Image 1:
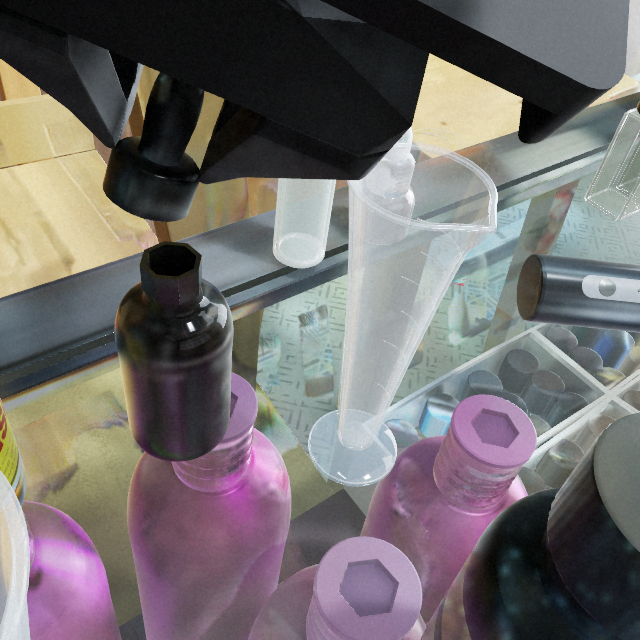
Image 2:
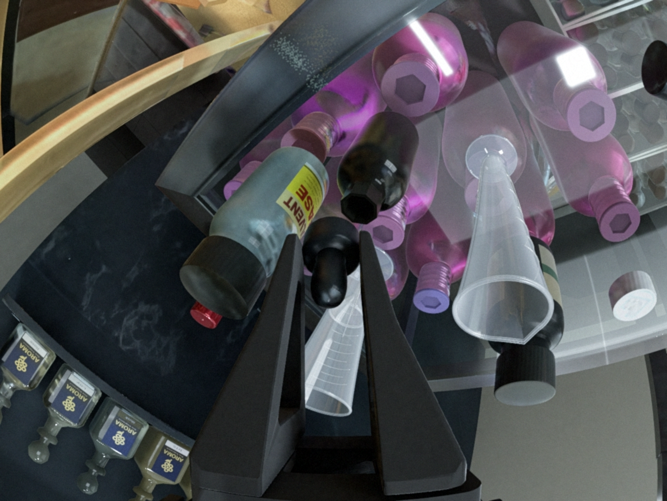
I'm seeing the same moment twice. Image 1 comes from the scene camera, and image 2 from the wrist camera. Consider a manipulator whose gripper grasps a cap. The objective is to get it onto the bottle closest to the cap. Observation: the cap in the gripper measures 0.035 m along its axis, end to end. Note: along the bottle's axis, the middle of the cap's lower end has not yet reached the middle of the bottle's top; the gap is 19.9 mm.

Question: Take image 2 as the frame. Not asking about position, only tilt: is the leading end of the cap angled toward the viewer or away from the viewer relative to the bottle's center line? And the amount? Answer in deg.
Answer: 15 deg away
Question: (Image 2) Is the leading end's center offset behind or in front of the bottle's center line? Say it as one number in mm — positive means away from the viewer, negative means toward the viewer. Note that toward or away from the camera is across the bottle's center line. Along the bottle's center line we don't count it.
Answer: 3
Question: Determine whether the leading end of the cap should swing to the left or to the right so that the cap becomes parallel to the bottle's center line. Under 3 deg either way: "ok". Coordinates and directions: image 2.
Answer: right
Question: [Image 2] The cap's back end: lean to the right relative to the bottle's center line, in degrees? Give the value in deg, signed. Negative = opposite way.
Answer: 12
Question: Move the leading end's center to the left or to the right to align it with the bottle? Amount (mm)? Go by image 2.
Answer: 4 mm right
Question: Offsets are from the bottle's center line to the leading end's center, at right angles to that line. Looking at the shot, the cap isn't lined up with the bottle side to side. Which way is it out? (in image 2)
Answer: Left
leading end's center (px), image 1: [146, 200]
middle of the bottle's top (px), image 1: [171, 259]
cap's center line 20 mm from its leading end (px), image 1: [167, 129]
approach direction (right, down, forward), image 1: [-0.12, 0.71, 0.70]
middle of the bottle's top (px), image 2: [358, 209]
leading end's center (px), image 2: [332, 239]
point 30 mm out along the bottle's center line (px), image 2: [336, 258]
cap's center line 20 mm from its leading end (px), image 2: [329, 271]
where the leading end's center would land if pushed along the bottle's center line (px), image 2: [347, 209]
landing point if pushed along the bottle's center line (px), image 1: [151, 260]
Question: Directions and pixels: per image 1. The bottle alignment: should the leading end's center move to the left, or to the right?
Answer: right
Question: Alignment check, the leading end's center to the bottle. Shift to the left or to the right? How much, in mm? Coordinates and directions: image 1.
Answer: 5 mm right
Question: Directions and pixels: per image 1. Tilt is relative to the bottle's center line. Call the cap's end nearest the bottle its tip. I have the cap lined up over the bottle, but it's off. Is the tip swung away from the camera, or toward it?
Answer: Toward the camera.
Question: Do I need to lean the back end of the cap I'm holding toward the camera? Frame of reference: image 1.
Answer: Yes.
